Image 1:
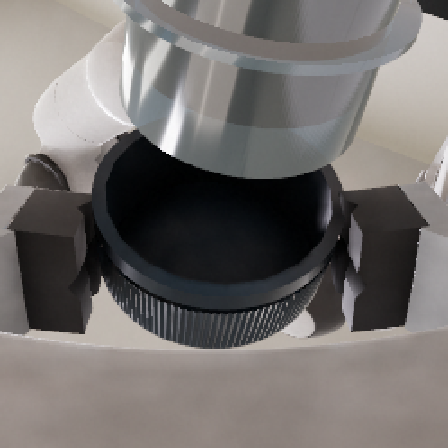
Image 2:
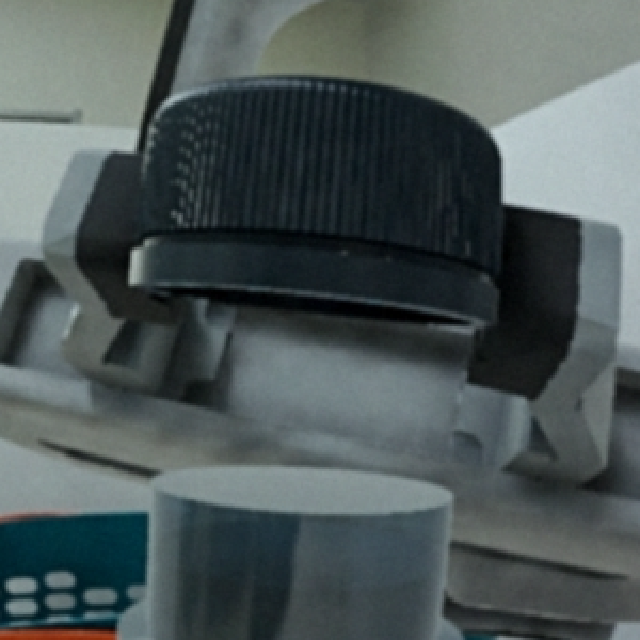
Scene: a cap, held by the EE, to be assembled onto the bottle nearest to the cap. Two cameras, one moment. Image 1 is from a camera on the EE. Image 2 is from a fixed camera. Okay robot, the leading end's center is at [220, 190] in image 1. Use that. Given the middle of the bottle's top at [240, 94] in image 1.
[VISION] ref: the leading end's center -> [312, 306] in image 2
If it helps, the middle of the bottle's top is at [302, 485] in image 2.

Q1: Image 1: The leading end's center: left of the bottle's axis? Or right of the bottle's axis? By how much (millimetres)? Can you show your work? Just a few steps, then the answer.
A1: Leading end at [220, 190], bottle at [240, 94]
Gap along the axis ≈ 19.2 mm
Pushed straight on, it lands at [243, 92]
Its miss has a component of 1.8 px right
Scale that way ≈ 7.42 px/mm
Offset = 1.8 / 7.42 = 0.2 mm
Answer: Right, 0.2 mm
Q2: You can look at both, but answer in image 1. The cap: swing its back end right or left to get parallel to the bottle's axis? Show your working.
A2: Leading end at [220, 190]
10 mm back along its center line: [214, 229]
If it were straight, that would be at [209, 231]
The difference has a component of 4.4 px right
At about 6.11 px/mm, that's 4.4 / 6.11 = 0.7 mm
Its back end leans asin(0.7 / 10) = 4° that way, so its leading end points left
Answer: Left
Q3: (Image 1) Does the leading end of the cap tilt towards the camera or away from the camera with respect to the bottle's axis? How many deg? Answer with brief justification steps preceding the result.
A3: Leading end at [220, 190]
10 mm back along its center line: [214, 229]
If it were straight, that would be at [209, 231]
The difference has a component of 3.0 px away from the camera
At about 4.38 px/mm, that's 3.0 / 4.38 = 0.7 mm
Its back end leans asin(0.7 / 10) = 4° that way, so its leading end points towards the camera
Answer: Towards, 4°
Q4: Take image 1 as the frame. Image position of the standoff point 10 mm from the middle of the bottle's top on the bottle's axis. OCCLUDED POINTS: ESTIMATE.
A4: [228, 149]
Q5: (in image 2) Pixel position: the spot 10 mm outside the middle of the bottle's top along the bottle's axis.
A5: [307, 392]
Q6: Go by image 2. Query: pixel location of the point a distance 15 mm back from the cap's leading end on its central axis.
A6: [324, 170]
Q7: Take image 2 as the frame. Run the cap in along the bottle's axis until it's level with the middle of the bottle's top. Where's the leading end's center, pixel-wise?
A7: [304, 486]
